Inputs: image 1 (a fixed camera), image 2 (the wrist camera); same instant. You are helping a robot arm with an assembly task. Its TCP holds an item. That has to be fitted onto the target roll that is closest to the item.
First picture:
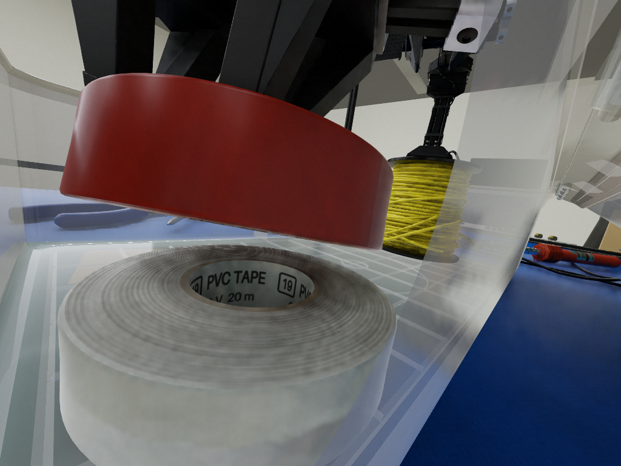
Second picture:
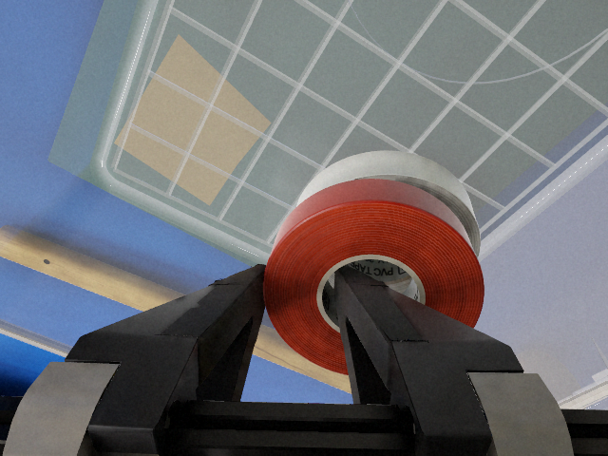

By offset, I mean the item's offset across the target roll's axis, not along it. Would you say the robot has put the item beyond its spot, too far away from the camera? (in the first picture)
Yes

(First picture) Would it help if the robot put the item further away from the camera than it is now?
No

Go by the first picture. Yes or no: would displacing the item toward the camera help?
Yes

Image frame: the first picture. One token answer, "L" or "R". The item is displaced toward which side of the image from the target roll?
L

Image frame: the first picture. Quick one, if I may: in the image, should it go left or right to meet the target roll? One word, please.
right

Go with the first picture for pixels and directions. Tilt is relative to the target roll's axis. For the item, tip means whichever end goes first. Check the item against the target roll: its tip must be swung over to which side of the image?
Right

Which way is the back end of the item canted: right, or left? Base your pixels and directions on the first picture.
It's canted right.

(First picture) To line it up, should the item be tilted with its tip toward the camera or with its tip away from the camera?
Tilt it 11° with its tip away from the camera.

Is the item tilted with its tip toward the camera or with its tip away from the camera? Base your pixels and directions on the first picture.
It's tilted 11° with its tip toward the camera.
